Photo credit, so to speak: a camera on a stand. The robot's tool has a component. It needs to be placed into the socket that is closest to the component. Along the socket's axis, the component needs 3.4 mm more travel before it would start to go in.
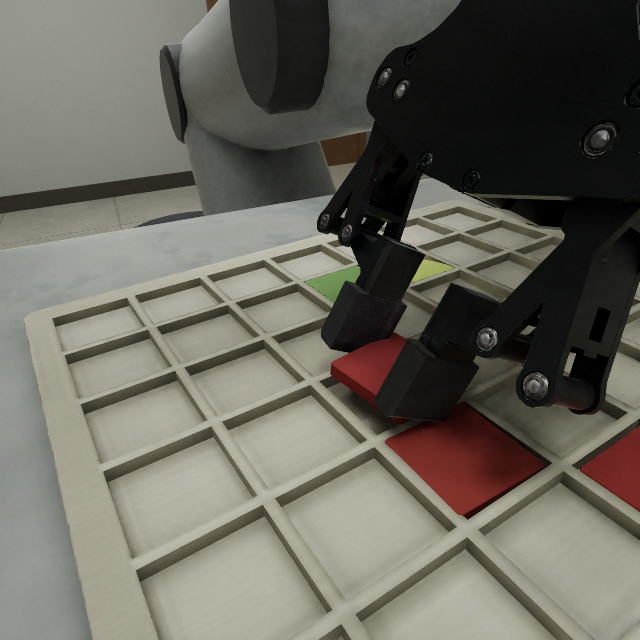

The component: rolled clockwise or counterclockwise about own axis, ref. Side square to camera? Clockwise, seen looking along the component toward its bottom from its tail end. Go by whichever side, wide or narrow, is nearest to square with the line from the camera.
Clockwise

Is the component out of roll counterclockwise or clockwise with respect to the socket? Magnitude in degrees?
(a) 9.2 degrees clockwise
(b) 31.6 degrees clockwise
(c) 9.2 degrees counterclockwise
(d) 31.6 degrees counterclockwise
c

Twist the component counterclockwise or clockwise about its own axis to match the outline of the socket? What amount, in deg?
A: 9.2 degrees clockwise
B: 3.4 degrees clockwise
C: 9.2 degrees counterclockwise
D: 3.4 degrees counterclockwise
A

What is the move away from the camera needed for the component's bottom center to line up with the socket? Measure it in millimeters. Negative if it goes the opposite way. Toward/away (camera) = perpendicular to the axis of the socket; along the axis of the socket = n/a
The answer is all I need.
0.1

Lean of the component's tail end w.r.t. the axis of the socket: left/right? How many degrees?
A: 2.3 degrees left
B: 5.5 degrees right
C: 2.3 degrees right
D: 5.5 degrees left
B

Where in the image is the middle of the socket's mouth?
(385, 388)

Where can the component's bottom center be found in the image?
(395, 378)

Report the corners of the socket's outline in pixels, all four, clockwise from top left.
(318, 381), (392, 350), (456, 395), (377, 435)

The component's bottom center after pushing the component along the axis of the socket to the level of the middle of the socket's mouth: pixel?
(395, 388)

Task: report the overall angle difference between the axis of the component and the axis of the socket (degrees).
5.5 degrees
